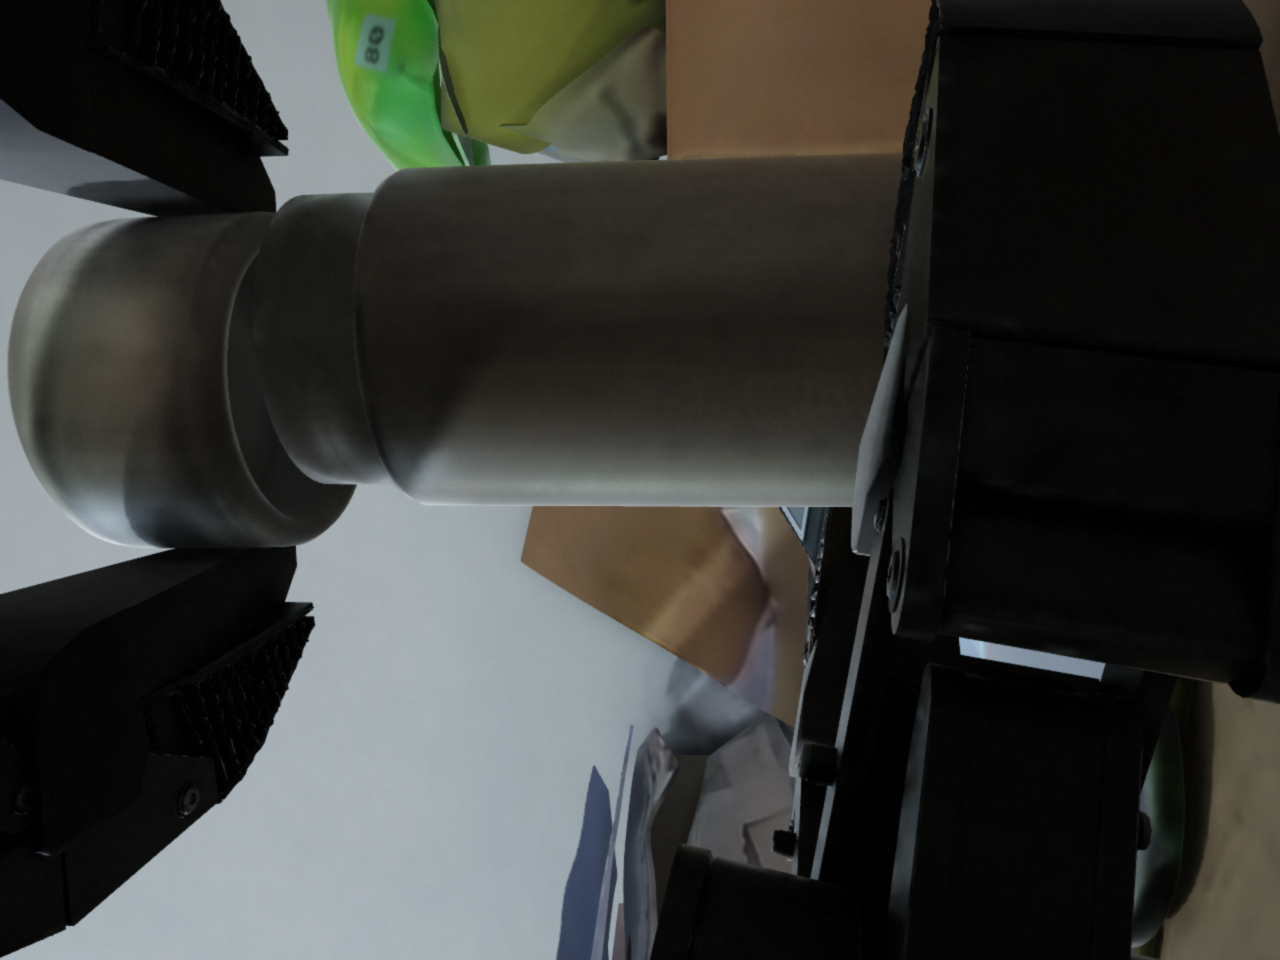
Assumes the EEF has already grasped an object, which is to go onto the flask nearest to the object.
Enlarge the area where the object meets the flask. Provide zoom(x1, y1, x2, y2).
zoom(0, 0, 730, 730)
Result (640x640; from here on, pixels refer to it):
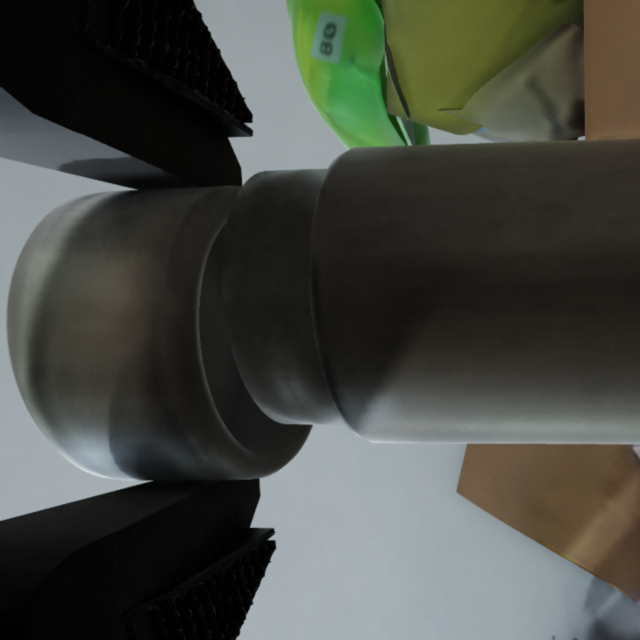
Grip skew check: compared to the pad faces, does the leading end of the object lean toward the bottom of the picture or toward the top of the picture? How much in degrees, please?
1° up
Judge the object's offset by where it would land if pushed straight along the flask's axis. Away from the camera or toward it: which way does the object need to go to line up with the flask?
away
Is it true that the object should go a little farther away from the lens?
Yes
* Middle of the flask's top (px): [285, 300]
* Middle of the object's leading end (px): [269, 335]
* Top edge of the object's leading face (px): [257, 187]
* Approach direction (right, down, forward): [1.00, -0.01, -0.09]
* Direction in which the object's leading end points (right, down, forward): [1.00, -0.01, -0.10]
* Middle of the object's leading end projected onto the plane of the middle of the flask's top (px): [282, 334]
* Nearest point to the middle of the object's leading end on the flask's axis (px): [273, 301]
